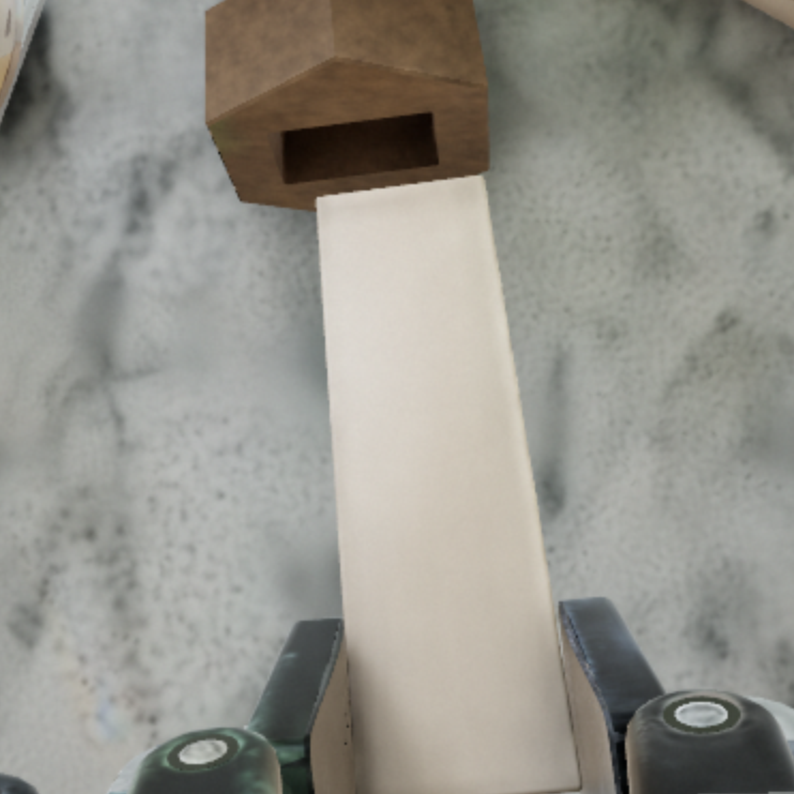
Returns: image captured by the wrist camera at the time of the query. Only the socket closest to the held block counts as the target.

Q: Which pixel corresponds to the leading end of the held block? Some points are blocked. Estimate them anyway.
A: (403, 207)
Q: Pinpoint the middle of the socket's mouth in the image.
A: (355, 149)
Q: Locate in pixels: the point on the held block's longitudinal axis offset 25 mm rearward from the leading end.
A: (422, 368)
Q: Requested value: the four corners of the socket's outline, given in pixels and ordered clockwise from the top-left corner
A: (265, 133), (433, 111), (439, 165), (284, 184)
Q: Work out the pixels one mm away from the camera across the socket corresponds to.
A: 3.2
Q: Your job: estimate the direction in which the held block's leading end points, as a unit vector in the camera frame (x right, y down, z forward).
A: [-0.09, -0.85, 0.53]
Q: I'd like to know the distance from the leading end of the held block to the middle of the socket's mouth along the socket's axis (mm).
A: 16.3
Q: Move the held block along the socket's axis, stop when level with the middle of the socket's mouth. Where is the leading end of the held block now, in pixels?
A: (393, 116)
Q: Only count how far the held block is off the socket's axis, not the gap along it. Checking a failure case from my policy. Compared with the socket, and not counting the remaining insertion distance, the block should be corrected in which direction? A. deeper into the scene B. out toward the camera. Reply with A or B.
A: A
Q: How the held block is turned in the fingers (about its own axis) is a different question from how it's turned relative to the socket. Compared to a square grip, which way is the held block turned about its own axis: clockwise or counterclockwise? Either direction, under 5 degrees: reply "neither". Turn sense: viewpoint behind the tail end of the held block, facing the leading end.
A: neither
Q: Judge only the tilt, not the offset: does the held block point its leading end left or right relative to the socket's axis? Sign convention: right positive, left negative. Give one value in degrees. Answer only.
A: 0
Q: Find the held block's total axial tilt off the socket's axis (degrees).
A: 1
